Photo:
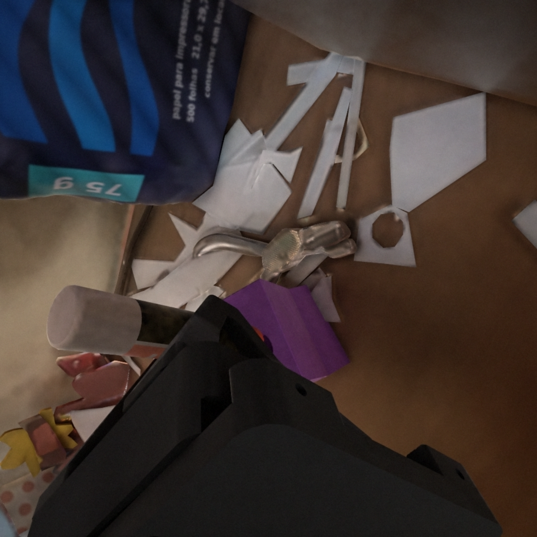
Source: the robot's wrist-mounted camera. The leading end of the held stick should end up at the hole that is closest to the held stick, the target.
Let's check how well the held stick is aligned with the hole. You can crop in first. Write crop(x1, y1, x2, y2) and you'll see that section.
crop(110, 220, 320, 430)
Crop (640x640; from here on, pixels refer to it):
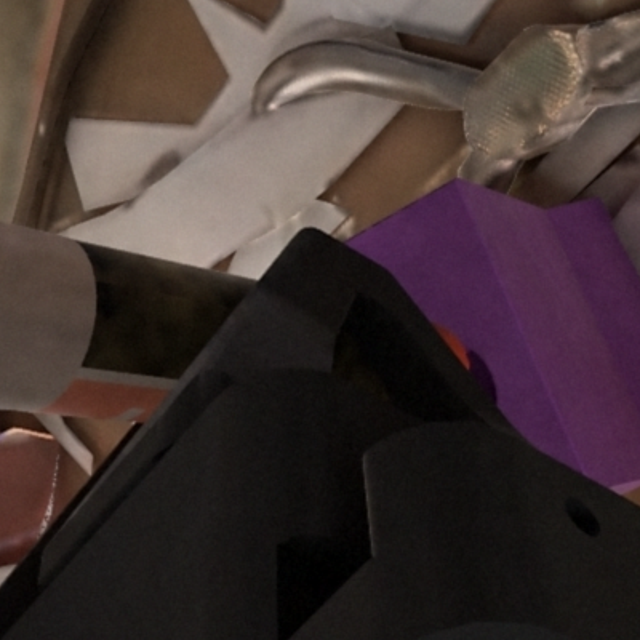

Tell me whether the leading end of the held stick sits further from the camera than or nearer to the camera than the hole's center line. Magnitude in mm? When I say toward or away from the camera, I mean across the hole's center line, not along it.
Nearer, 4 mm

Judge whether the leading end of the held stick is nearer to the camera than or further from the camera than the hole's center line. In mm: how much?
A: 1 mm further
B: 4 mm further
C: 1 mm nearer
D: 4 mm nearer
D

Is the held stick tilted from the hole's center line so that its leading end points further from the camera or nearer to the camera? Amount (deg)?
Nearer, 15 degrees

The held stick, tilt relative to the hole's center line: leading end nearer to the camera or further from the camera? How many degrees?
Nearer, 15 degrees

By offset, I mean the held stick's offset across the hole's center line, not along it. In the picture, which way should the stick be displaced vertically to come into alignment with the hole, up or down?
Down

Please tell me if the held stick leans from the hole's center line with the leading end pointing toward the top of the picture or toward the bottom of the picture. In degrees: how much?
Down, 6 degrees

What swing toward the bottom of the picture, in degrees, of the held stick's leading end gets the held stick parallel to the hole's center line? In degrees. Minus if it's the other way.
-6

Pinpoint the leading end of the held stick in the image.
(426, 382)

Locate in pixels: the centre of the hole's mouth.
(439, 401)

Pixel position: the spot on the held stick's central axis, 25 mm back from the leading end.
(298, 362)

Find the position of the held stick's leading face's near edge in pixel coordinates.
(474, 380)

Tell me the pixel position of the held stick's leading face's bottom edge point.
(422, 444)

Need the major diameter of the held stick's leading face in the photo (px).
122 px

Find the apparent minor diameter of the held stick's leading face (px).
91 px

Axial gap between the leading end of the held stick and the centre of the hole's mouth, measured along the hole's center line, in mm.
14 mm

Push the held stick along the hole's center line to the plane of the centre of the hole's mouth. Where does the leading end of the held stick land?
(466, 383)

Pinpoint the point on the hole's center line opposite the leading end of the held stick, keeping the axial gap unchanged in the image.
(398, 402)
